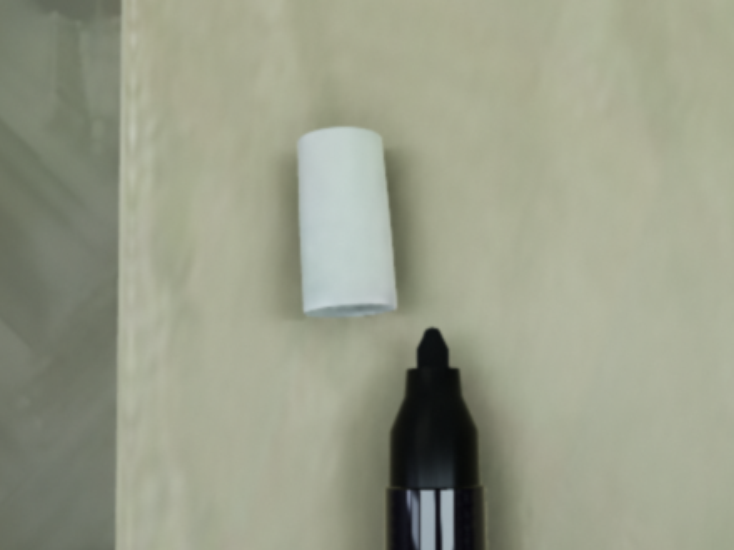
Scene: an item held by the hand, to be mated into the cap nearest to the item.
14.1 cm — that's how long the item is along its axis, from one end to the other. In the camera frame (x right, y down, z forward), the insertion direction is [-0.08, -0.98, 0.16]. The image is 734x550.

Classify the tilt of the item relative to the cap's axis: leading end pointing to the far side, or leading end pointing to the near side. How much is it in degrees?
1° to the far side
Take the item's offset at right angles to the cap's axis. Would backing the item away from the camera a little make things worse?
No
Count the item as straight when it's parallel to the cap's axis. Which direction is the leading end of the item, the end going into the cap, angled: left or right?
right
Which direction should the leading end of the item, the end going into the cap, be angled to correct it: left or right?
left
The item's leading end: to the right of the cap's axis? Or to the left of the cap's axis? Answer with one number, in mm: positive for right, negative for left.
12.2
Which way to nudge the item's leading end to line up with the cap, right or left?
Left
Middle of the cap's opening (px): (350, 310)
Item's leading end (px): (432, 326)
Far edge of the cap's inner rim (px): (353, 316)
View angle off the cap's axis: 82°
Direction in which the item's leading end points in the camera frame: [-0.02, -0.98, 0.19]
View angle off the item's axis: 82°
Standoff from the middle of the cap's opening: 3.8 mm
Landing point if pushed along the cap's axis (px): (430, 302)
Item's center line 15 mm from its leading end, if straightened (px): (440, 427)
